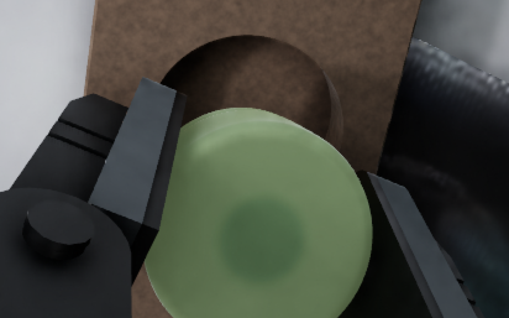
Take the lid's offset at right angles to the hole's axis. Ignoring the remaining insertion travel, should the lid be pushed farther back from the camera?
No.
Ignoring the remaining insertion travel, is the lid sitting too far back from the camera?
Yes.
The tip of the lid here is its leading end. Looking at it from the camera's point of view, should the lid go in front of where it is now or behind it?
front
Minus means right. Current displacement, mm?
2.8 mm
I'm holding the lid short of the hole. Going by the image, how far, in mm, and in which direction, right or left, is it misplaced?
2.8 mm, left
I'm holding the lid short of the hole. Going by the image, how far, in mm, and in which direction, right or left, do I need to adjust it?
2.8 mm, right
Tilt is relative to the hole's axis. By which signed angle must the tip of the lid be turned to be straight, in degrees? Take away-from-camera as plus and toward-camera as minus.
-12°
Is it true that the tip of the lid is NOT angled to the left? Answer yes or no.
no
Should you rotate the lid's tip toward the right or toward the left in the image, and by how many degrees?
Toward the right, 7°
